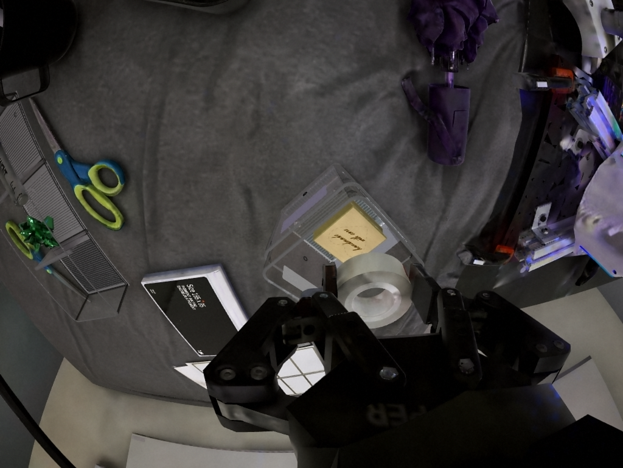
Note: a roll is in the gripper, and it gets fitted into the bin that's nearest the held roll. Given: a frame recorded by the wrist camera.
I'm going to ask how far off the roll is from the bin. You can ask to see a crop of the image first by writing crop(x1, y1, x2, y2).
crop(210, 120, 530, 440)
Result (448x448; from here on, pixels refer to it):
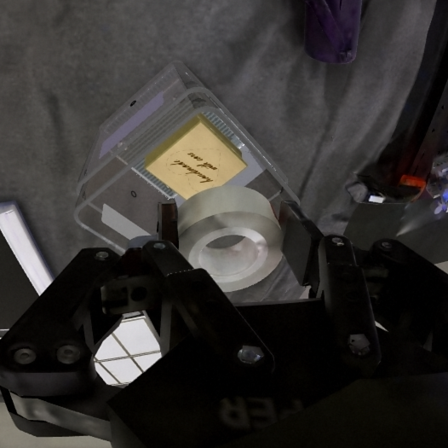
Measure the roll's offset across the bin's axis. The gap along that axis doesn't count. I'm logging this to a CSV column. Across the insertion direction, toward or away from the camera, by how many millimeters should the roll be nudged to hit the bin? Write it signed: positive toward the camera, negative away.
-9.7
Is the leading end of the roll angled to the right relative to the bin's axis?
Yes
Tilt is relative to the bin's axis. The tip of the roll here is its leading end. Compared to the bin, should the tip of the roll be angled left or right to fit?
Left.
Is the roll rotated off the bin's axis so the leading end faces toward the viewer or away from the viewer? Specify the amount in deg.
Away, 5 deg
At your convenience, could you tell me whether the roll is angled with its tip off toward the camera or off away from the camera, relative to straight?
Away
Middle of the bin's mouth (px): [193, 213]
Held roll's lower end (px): [222, 228]
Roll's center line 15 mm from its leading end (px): [227, 250]
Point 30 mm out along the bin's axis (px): [202, 253]
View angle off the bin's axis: 45 deg
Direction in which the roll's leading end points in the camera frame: [0.02, -0.53, 0.85]
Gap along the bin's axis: 25.9 mm
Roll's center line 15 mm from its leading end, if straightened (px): [229, 251]
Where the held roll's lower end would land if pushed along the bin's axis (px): [212, 194]
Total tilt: 6 deg
